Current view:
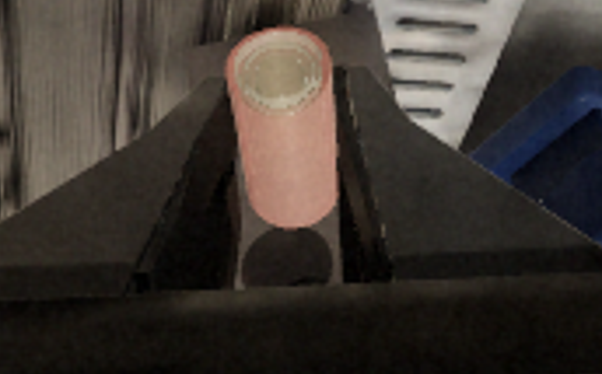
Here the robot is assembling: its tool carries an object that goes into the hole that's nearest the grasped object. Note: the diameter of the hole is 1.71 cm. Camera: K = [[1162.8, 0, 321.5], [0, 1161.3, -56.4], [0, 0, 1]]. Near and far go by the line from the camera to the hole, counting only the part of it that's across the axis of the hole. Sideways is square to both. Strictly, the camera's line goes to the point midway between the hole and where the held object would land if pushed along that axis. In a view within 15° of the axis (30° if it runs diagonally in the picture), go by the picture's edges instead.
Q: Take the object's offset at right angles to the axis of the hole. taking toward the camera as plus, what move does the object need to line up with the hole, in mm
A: -4 mm

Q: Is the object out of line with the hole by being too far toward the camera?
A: Yes

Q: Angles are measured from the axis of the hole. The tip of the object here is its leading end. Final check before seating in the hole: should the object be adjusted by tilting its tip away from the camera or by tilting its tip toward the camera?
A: It should be adjusted by tilting its tip 7° toward the camera.

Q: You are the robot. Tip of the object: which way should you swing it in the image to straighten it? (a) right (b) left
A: a

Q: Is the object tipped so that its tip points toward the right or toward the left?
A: Its tip points toward the left.

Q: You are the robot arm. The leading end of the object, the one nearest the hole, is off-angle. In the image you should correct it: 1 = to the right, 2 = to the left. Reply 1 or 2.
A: 1

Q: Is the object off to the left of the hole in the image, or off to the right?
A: It's off to the right.
